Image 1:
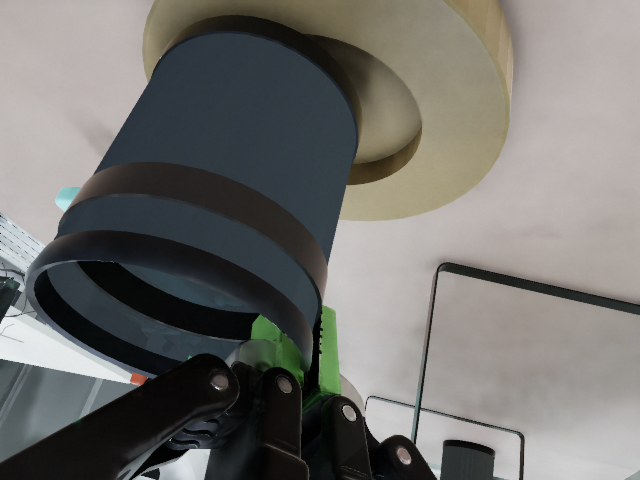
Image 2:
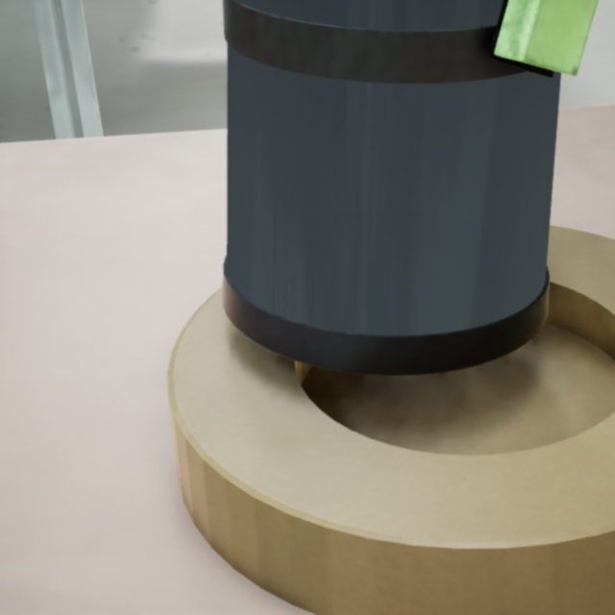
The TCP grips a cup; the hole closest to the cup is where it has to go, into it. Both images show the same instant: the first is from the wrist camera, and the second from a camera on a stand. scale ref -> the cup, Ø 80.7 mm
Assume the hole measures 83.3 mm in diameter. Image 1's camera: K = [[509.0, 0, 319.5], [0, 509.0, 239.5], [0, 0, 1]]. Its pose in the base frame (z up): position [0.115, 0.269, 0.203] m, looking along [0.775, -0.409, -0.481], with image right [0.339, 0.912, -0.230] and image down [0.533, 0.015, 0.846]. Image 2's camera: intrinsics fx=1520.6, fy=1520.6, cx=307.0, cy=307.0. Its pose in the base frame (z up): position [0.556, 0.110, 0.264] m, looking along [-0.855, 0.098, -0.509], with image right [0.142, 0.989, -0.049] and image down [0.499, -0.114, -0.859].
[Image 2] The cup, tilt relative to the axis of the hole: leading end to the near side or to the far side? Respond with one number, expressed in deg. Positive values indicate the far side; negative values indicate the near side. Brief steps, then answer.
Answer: If it were straight, the cup would be seen about 59° from end-on
It's seen about 65° from end-on
Its back end leans 65 - 59 = 6° to the far side, so its leading end points to the near side
So: -6
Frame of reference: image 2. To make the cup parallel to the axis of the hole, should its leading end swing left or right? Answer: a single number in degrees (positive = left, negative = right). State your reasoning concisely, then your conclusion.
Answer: Leading end at [384, 303]
50 mm back along its center line: [391, 110]
If it were straight, that would be at [379, 118]
The difference has a component of 12.1 px right
At about 4.28 px/mm, that's 12.1 / 4.28 = 2.8 mm
Its back end leans asin(2.8 / 50) = 3° that way, so its leading end points left
So: -3
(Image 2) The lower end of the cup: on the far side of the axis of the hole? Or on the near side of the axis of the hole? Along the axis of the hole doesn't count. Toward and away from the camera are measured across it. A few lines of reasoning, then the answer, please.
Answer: Image 2: leading end at [384, 303], hole at [465, 353]
Image 1: leading end at [260, 111], hole at [318, 122]
Let g be the gap along the axis, d the offset away from image 2's camera, and s the offset to the right in image 2
s ≈ -19.8 mm
In image 2 it looks 12.4 mm out along the axis: 0.84 g + 0.54 d + 0.02 s = 12.4
In image 1 it looks 3.3 mm out along the axis: 0.75 g - 0.62 d - 0.24 s = 3.3
Solving: g = 7.7 mm, d = 11.7 mm
So: far side
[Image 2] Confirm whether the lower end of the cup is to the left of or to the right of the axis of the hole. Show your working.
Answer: Leading end at [384, 303], hole at [465, 353]
Gap along the axis ≈ 7.7 mm
Pushed straight in, it lands at [385, 329]
Its miss has a component of 80.2 px left
Scale that way ≈ 4.04 px/mm
Offset = 80.2 / 4.04 = 19.9 mm
So: left
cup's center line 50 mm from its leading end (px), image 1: [221, 209]
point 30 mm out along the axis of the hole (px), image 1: [299, 180]
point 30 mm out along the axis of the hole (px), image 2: [466, 245]
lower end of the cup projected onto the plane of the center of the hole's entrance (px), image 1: [265, 97]
